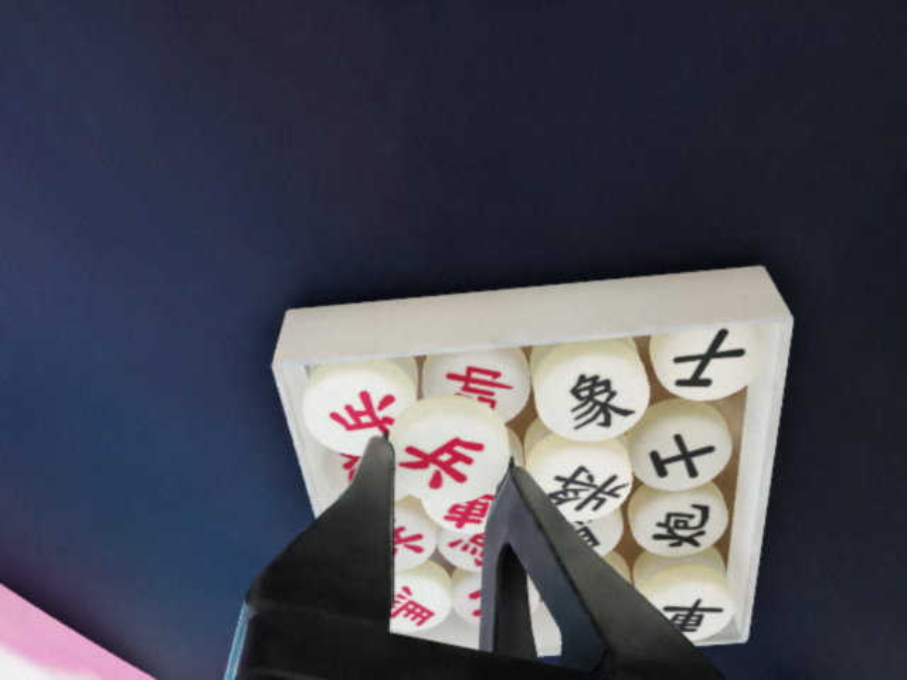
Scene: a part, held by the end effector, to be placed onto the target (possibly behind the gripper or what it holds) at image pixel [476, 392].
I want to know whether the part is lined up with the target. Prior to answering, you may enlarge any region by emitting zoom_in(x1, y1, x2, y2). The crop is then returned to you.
zoom_in(330, 240, 590, 500)
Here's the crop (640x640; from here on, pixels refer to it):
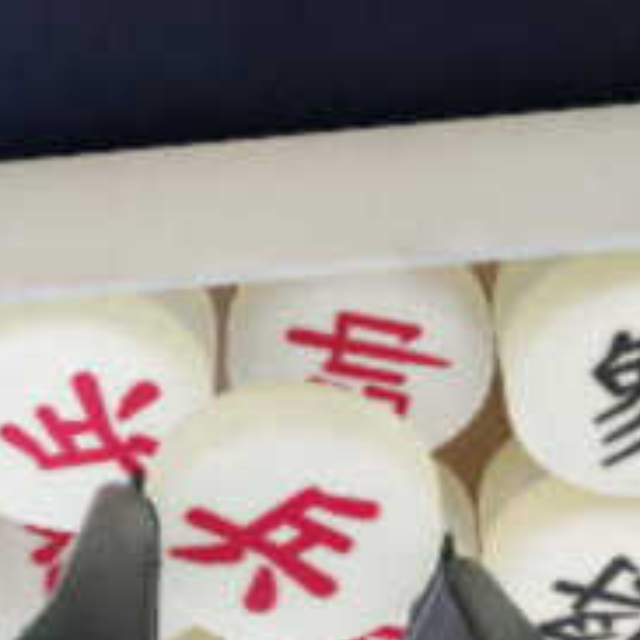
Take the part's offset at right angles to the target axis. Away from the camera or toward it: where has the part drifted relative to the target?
Toward it
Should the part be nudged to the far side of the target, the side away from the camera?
Yes
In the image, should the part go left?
No
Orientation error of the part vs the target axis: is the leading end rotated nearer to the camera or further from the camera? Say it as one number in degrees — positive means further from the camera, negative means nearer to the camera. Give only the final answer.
0.0
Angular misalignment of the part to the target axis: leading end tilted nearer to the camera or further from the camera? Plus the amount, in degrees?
0.0°
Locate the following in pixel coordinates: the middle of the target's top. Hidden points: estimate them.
(360, 376)
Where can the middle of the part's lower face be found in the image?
(291, 483)
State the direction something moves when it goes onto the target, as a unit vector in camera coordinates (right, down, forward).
[0.00, -0.58, 0.81]
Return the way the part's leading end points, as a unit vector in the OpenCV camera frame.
[-0.01, -0.58, 0.81]
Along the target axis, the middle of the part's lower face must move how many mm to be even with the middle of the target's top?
18 mm
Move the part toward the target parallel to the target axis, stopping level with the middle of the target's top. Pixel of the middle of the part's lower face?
(292, 357)
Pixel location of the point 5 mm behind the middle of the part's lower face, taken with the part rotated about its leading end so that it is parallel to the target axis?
(291, 521)
